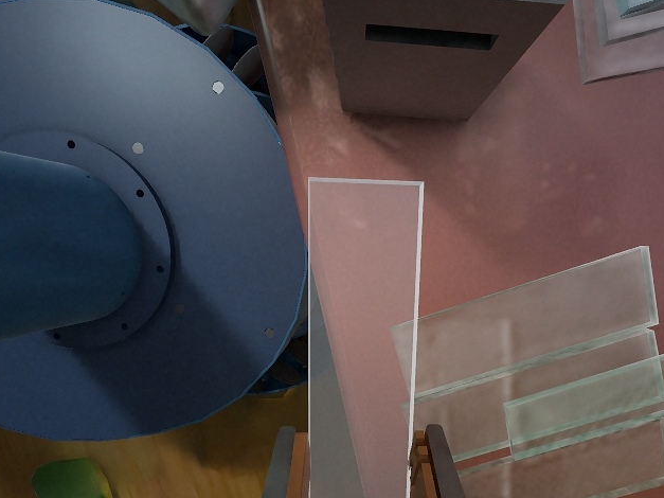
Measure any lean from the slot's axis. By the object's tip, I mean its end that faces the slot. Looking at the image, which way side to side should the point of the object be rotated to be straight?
Right
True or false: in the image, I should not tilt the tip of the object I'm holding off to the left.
True
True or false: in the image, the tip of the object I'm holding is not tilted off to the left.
False
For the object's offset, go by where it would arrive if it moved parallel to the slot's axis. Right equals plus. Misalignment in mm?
-11 mm
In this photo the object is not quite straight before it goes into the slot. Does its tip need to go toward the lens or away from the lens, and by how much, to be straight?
Toward the lens, 3°
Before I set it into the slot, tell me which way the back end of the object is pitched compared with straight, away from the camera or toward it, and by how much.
Toward the camera by 3°
